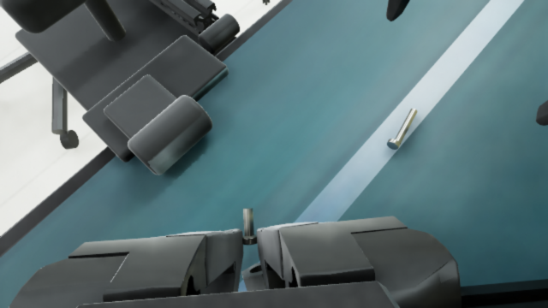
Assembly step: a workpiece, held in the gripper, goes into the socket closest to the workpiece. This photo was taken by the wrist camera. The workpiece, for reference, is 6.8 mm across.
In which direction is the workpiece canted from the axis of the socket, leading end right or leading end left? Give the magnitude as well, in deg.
left, 14°
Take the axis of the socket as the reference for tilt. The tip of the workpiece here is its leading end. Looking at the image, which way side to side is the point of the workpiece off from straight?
Left
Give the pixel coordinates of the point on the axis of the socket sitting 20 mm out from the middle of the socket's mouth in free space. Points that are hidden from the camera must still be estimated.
(243, 221)
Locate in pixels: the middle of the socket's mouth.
(258, 268)
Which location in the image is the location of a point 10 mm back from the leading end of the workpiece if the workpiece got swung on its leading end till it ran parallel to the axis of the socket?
(242, 219)
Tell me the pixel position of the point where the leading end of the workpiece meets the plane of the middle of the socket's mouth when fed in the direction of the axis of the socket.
(258, 268)
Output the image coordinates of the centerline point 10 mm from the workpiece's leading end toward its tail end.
(248, 218)
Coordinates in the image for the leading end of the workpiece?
(250, 243)
